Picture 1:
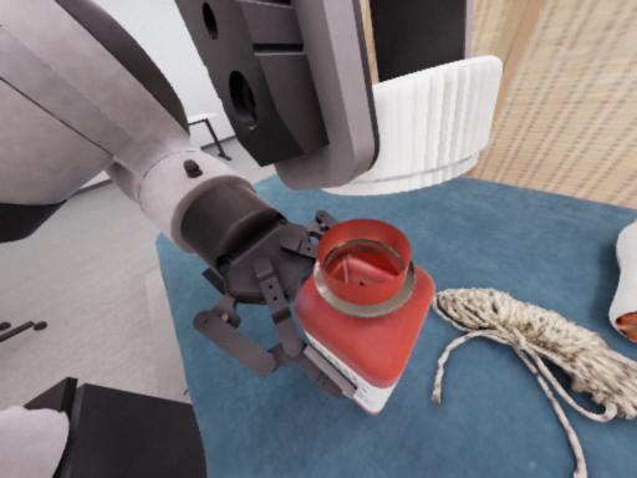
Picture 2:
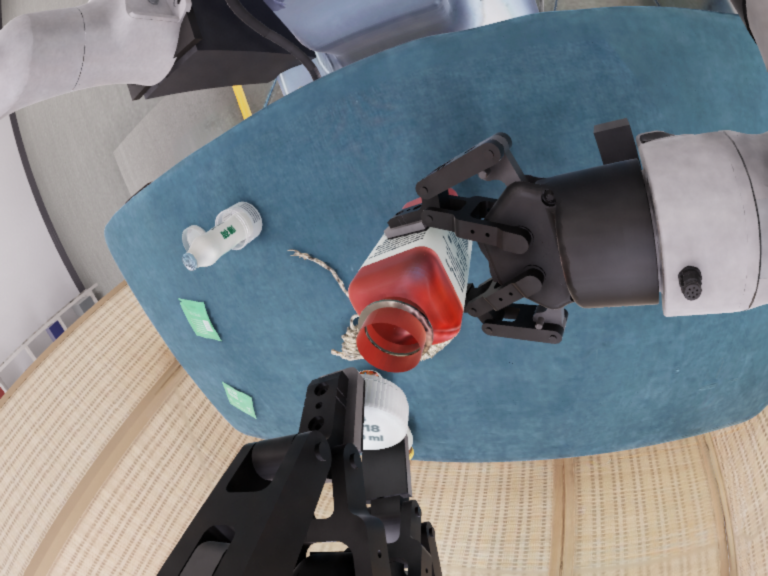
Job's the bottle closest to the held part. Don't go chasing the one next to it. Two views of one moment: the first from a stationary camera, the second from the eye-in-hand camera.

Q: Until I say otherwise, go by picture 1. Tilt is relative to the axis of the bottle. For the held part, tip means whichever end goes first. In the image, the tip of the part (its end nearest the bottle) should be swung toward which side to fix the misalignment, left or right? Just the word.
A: left
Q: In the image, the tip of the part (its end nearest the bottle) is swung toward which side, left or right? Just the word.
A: right
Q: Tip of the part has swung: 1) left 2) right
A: 2
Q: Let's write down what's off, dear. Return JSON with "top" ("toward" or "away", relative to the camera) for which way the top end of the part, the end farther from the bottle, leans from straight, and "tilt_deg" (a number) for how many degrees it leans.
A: {"top": "away", "tilt_deg": 10}
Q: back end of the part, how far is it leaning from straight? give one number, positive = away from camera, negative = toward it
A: +10°
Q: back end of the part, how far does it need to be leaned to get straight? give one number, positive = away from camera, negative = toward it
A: -10°
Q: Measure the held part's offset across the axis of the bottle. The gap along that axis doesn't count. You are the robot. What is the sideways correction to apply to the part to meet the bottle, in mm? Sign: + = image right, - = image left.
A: -6.9 mm
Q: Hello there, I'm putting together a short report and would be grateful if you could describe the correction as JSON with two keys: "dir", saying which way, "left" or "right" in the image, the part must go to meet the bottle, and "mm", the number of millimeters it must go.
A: {"dir": "left", "mm": 6.9}
